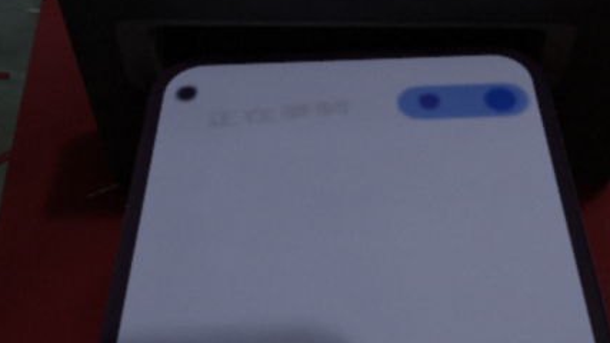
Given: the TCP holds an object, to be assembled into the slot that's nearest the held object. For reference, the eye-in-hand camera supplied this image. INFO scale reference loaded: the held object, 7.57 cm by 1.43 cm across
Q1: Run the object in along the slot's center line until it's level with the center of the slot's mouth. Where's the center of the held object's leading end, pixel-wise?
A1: (349, 66)

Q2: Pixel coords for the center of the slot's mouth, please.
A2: (349, 58)

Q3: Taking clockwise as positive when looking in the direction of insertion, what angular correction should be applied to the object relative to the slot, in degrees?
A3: 4°

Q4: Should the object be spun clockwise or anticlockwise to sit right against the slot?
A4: clockwise

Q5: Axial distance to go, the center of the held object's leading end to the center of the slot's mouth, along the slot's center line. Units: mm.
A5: 1.4 mm

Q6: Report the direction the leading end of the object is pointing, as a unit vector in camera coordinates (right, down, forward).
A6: [-0.05, -0.74, 0.68]

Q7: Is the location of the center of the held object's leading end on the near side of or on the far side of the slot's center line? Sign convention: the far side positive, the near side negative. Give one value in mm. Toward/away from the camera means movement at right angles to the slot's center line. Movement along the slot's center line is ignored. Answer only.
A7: +2.2

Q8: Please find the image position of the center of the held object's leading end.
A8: (349, 71)

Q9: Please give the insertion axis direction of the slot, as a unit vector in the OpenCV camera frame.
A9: [-0.05, -0.73, 0.68]

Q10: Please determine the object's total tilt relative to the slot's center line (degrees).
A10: 1°
